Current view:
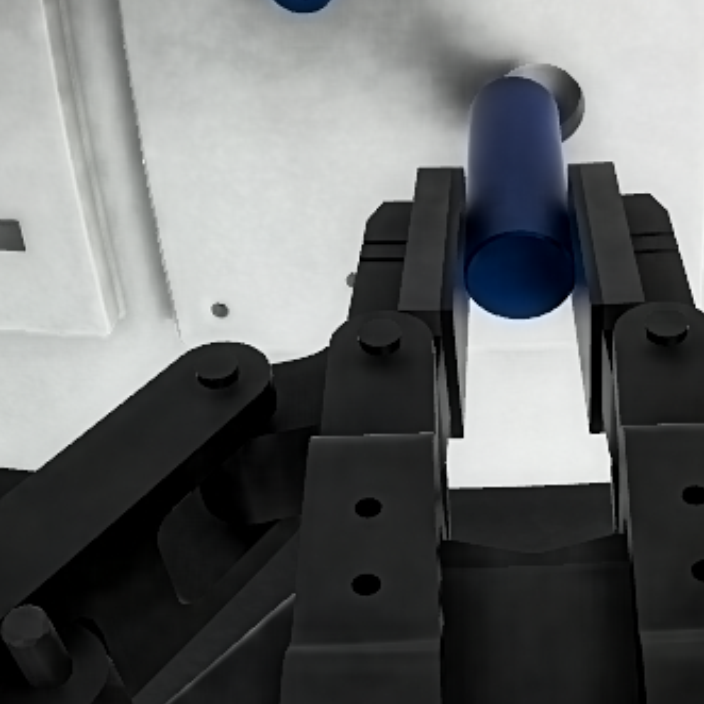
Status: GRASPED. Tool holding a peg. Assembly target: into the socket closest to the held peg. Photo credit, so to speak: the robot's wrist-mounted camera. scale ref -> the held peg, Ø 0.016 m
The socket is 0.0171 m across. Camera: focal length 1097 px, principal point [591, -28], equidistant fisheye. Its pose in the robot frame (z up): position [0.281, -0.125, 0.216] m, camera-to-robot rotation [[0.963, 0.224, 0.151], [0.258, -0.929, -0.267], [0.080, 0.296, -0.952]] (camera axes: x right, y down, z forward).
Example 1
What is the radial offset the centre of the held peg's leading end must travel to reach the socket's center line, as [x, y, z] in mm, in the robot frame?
[4.4, 0.7, 0.0]

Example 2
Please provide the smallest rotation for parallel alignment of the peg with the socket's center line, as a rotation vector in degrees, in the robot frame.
[-4, -1, 0]

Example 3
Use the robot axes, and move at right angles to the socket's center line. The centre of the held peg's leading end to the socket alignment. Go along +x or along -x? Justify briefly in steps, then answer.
Move right ≈ 4.4 mm, along [0.96, 0.29, 0.00]
Move farther from the camera ≈ 0.6 mm, along [0.29, -0.96, 0.00]
x: 4.4 × 0.96 + 0.6 × 0.29 = 4.4 mm
Final answer: +x

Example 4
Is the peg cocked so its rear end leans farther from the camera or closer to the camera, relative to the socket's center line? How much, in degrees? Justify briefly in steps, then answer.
Leading end at [513, 115]
30 mm back along its center line: [516, 205]
If it were straight, that would be at [516, 195]
The difference has a component of 10.9 px farther from the camera
At about 5.56 px/mm, that's 10.9 / 5.56 = 2.0 mm
Its rear end leans asin(2.0 / 30) = 4° that way, so its leading end points closer to the camera
Final answer: Farther, 4°

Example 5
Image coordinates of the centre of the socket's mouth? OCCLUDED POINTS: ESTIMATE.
[537, 107]

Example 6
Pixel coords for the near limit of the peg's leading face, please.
[511, 75]

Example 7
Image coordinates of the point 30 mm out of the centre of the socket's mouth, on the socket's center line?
[544, 183]

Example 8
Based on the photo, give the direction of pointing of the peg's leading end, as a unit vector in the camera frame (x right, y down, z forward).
[-0.08, -0.36, 0.93]

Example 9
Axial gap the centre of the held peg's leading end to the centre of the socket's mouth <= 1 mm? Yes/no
No

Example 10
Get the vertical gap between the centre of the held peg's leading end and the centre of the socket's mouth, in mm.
4.3 mm

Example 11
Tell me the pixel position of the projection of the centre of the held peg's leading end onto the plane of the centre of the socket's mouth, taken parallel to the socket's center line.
[513, 105]
